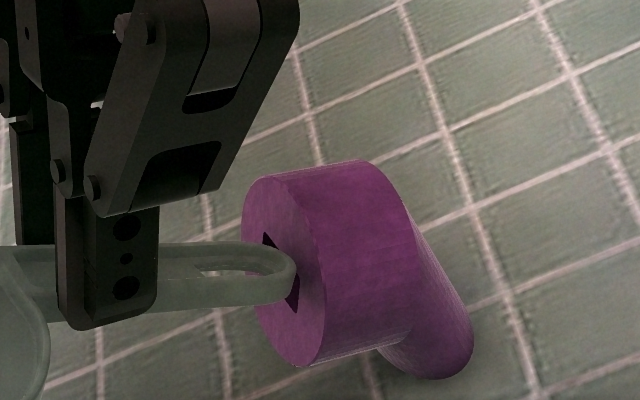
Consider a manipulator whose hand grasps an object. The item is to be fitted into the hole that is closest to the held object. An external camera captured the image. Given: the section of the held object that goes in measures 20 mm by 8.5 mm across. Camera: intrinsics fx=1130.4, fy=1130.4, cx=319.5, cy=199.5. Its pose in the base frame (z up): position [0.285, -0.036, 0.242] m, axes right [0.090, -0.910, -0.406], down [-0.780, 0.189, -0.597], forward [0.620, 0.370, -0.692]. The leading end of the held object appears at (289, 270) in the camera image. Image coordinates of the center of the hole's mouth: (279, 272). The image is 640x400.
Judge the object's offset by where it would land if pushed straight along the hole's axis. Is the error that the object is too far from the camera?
No
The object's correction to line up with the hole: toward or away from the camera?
Away
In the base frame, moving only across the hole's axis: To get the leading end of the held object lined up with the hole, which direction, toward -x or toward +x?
+x
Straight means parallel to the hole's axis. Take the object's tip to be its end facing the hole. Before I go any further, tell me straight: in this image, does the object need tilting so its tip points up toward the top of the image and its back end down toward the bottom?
Yes
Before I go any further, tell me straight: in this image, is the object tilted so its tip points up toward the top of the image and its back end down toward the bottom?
No
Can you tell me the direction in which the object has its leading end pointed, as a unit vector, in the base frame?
[0.46, -0.49, -0.74]
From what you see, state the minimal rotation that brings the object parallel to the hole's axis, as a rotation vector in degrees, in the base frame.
[-13, -6, -4]
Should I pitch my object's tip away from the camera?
No.
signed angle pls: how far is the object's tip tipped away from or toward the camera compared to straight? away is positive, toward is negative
+13°
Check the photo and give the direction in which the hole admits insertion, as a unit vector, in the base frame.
[0.48, -0.68, -0.56]
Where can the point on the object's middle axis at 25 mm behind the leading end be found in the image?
(212, 275)
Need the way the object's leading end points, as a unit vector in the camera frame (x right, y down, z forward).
[0.79, -0.01, 0.61]
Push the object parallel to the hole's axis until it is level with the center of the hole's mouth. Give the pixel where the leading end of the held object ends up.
(293, 269)
